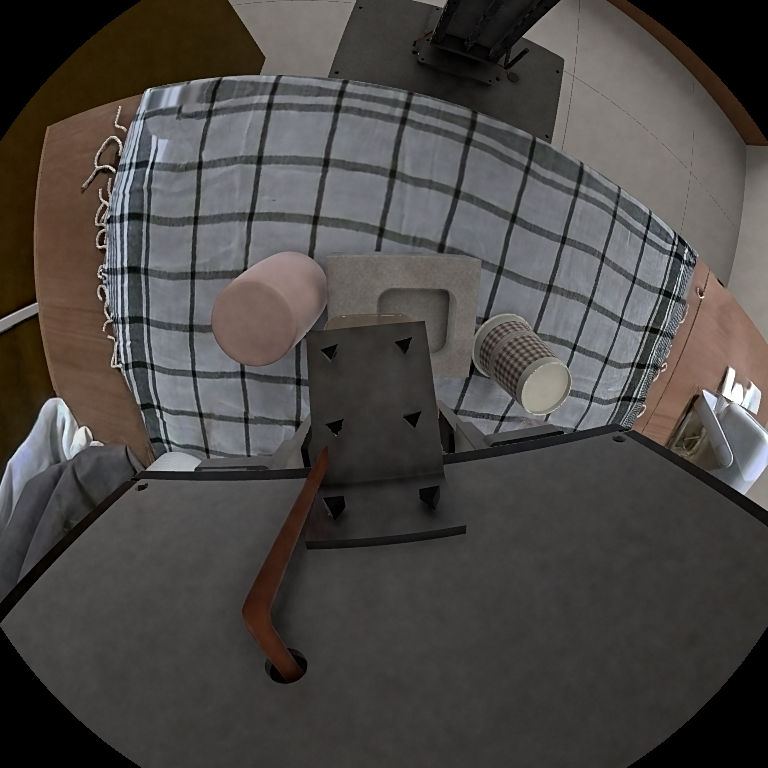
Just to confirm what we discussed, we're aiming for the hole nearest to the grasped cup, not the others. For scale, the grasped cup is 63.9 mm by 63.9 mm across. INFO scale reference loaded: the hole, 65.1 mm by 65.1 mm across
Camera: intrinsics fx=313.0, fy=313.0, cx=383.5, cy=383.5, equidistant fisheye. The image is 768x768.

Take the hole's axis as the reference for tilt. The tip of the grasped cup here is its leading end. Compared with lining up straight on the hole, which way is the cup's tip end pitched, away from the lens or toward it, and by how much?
Toward the lens, 5°

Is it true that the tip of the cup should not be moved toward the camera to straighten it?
Yes

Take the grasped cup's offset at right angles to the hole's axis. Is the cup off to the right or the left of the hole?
It's off to the left.
